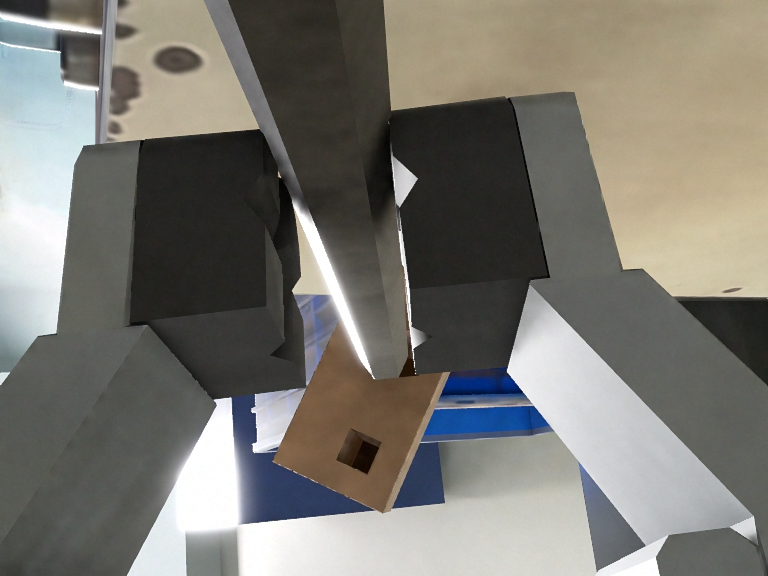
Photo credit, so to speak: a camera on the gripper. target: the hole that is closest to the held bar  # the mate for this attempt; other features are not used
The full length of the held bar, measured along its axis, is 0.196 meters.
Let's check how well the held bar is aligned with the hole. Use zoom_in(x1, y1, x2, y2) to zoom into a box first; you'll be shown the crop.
zoom_in(320, 310, 450, 440)
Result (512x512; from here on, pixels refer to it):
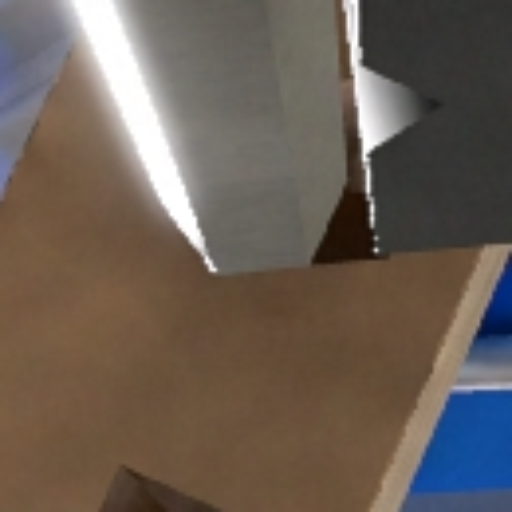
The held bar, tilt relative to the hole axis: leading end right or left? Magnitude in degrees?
0.6° left
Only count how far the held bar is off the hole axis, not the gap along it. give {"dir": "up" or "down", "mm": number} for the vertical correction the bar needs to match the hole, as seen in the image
{"dir": "up", "mm": 3.5}
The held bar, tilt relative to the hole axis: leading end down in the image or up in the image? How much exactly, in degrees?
0.8° up
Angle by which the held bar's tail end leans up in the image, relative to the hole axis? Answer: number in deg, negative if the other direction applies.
-0.8
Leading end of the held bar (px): (254, 190)
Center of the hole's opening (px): (324, 172)
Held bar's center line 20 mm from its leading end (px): (237, 121)
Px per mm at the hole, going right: 16.8
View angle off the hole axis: 10.8°
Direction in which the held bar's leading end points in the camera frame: [0.04, 0.26, 0.97]
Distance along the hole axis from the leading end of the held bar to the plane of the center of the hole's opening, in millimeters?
Hard to tell from nearly end-on: probably 8 to 27 mm. A look from the side would settle it.
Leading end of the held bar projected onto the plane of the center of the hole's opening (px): (266, 232)
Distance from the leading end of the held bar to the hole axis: 4.9 mm
